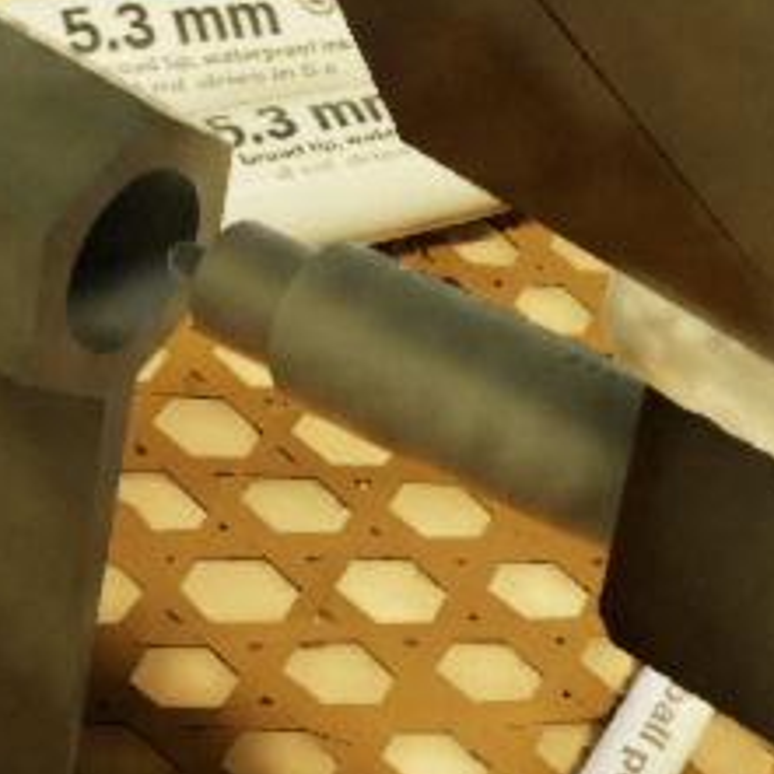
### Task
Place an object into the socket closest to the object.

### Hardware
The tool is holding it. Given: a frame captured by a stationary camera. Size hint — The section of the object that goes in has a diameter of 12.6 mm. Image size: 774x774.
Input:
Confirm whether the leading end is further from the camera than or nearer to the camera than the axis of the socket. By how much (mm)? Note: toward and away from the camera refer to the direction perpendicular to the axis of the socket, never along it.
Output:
Nearer, 1.5 mm
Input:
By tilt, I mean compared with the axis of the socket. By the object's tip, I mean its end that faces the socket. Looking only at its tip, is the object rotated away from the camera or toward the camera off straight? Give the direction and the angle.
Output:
Away from the camera, 9°
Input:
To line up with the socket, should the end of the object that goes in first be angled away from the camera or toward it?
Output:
toward
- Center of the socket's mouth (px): (134, 262)
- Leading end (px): (173, 253)
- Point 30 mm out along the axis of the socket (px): (493, 466)
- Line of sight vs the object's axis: 54 degrees
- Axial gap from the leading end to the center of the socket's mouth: 3.0 mm
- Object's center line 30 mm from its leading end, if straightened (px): (536, 460)
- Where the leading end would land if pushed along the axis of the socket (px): (137, 233)
